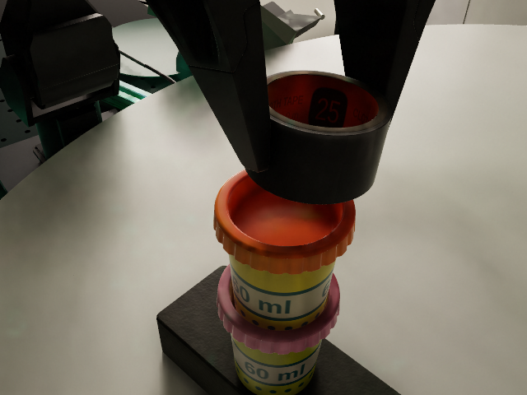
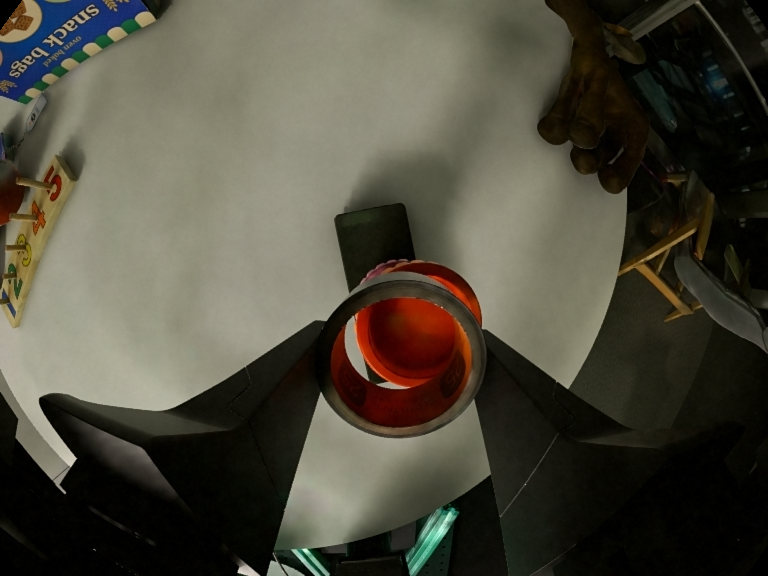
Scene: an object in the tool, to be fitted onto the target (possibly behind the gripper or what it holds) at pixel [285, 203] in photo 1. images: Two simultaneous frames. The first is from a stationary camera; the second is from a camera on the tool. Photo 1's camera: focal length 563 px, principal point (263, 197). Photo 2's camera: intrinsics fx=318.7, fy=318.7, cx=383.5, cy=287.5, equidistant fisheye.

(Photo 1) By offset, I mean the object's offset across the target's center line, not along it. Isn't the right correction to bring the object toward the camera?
Yes
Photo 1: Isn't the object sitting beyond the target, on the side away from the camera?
Yes
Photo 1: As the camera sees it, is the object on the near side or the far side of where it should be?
the far side
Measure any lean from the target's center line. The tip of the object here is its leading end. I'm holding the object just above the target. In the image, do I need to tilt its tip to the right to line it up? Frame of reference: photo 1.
Yes
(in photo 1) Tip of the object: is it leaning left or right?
Left.
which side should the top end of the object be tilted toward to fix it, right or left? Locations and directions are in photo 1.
left
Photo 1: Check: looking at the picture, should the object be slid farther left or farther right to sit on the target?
Farther left
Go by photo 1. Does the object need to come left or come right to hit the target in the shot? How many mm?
Left, 7 mm
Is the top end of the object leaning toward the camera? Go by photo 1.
No
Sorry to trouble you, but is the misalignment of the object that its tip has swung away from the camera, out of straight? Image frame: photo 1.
No
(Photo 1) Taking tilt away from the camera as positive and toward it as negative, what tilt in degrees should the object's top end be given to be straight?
-6°
